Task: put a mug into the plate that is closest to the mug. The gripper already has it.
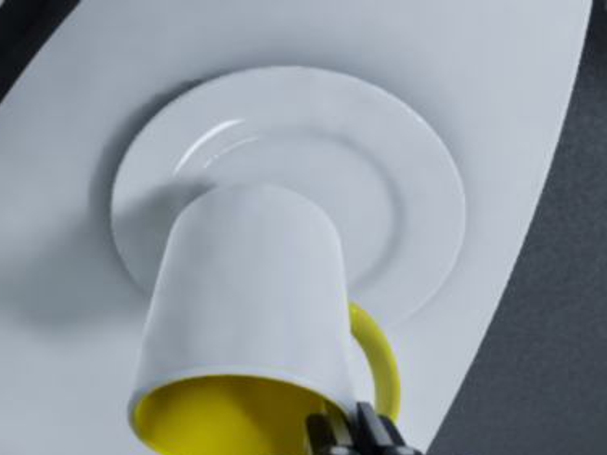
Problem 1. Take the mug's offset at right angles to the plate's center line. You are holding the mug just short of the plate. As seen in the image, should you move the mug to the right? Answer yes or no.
Yes
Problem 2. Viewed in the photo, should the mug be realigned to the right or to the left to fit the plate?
Right
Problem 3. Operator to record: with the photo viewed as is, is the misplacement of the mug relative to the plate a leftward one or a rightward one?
Leftward
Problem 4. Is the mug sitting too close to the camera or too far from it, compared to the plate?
Too close
